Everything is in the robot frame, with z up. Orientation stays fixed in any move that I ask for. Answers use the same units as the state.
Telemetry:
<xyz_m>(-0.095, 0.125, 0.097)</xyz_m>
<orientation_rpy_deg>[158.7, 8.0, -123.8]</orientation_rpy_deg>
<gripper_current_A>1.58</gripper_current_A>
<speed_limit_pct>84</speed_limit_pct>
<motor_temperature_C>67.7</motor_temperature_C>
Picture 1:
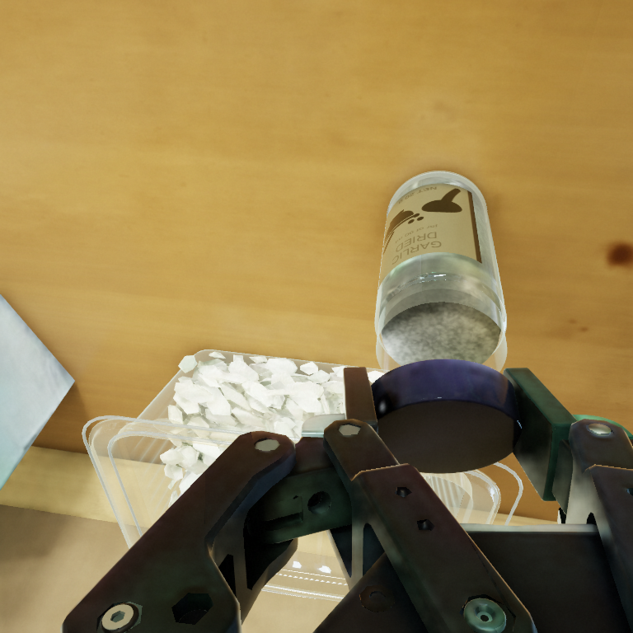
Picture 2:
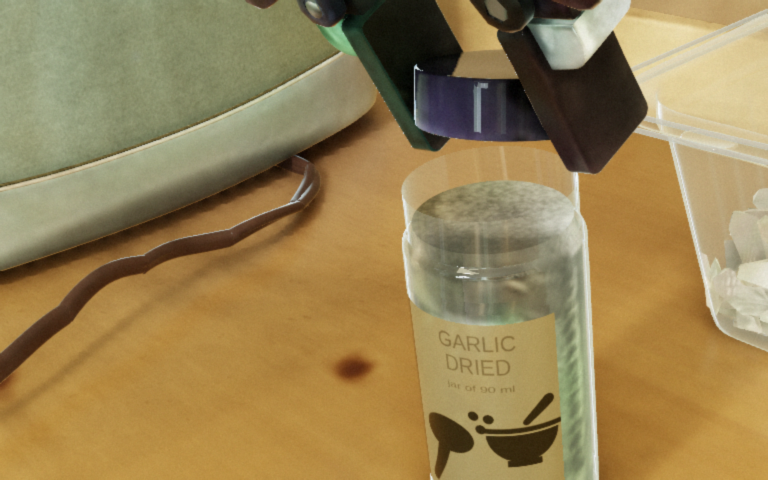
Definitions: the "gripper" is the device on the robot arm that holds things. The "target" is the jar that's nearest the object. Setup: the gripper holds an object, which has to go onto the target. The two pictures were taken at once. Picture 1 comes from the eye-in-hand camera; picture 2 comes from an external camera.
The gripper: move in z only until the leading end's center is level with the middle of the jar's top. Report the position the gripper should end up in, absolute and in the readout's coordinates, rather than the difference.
(-0.095, 0.125, 0.078)

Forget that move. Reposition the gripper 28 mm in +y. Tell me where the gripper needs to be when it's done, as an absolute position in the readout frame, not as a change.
(-0.095, 0.153, 0.097)
